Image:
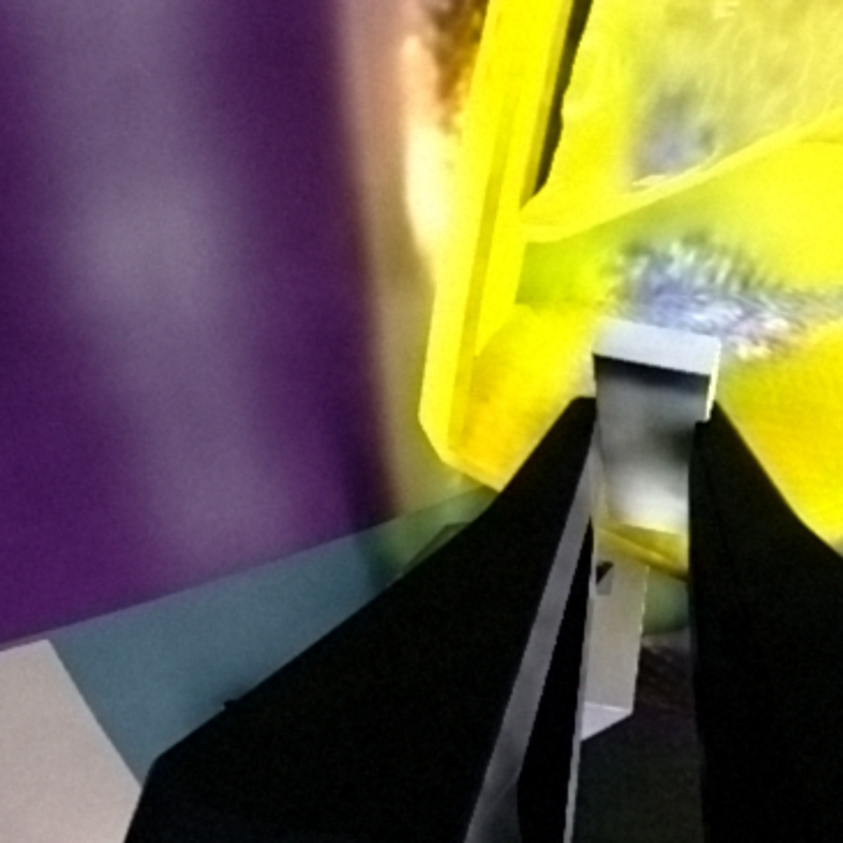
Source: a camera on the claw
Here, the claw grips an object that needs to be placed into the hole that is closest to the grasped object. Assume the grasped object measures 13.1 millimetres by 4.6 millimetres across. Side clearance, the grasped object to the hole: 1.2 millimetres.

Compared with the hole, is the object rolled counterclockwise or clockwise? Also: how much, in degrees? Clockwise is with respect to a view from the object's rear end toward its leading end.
clockwise, 5°
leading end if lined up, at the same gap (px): (607, 519)
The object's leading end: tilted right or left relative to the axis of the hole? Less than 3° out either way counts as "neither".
right
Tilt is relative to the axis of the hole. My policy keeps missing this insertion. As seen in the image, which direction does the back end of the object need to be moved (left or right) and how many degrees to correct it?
Right, 15 degrees
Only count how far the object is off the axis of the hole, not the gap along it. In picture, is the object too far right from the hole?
Yes
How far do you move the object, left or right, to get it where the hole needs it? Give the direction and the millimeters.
6.9 mm left
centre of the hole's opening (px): (571, 571)
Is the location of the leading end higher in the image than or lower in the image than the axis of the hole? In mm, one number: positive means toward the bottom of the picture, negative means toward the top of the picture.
-1.7
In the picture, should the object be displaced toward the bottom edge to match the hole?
Yes
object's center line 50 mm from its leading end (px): (656, 367)
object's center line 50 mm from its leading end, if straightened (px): (772, 358)
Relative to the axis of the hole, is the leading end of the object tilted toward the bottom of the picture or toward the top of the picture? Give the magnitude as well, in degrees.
up, 3°
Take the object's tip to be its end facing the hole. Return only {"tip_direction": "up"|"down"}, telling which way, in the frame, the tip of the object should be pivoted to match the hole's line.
{"tip_direction": "down"}
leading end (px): (651, 515)
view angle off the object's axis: 19°
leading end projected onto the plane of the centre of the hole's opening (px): (609, 567)
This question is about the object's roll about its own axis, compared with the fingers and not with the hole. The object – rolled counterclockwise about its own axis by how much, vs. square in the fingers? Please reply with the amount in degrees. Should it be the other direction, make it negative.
-10
